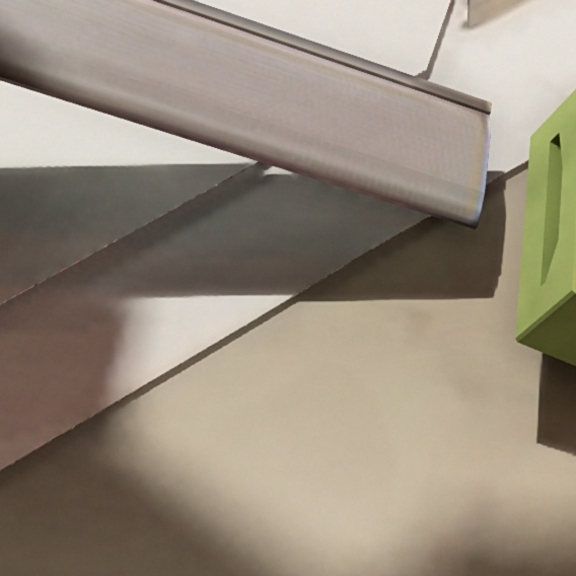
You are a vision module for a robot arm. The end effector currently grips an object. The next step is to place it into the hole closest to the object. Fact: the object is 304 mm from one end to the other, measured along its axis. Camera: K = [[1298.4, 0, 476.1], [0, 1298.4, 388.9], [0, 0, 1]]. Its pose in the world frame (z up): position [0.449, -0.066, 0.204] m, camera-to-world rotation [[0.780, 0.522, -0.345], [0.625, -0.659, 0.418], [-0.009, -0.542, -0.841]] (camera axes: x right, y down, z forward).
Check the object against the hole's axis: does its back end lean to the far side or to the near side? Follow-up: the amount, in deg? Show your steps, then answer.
If it were straight, the object would be seen about 70° from end-on
It's seen about 77° from end-on
Its back end leans 77 - 70 = 7° to the far side, so its leading end points to the near side
So: 7 deg to the far side
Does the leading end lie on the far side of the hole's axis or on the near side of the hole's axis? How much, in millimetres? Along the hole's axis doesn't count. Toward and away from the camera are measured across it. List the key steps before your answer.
Leading end at (485, 162), hole at (553, 204)
Gap along the axis ≈ 3.6 mm
Pushed straight in, it lands at (501, 169)
Its miss has a component of 61.2 px to the far side
Scale that way ≈ 2.04 px/mm
Offset = 61.2 / 2.04 = 30.0 mm
So: 30.0 mm to the far side
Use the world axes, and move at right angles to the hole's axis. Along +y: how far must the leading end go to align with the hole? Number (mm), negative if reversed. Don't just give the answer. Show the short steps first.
Move toward the bottom of the picture ≈ 1.7 mm, along [0.09, -0.79, -0.61]
Move to the far side ≈ -30.0 mm, along [-0.71, 0.38, -0.60]
y: 1.7 × -0.79 + -30.0 × 0.38 = -12.7 mm
So: -12.7
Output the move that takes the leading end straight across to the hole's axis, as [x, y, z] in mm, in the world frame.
[21.3, -12.9, 16.8]
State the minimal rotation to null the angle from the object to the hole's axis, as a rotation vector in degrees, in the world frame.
[-5, 8, 0]
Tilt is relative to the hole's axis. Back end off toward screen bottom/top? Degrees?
Toward screen bottom, 6°
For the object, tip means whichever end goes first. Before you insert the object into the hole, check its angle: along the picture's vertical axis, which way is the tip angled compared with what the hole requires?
Up
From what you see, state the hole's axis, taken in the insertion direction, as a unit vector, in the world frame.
[0.70, 0.49, -0.52]
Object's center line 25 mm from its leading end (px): (361, 121)
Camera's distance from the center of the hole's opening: 22.7 cm
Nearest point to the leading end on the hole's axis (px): (535, 196)
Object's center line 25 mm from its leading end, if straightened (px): (369, 108)
